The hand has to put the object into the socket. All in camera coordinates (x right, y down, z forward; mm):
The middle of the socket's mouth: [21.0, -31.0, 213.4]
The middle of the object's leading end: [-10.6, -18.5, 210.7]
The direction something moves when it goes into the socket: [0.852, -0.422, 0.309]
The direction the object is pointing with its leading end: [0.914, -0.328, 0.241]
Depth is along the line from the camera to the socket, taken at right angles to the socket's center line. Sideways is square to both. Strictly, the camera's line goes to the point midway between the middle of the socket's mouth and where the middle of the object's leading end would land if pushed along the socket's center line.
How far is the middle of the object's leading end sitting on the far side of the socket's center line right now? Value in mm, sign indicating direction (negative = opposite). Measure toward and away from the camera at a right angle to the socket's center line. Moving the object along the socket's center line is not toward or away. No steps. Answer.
8.1
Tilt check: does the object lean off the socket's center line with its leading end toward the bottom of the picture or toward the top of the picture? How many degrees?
6° down
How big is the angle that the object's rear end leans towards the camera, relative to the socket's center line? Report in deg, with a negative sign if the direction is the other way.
-5
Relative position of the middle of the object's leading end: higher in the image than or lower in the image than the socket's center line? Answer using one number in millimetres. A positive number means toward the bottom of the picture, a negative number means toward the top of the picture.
-2.0
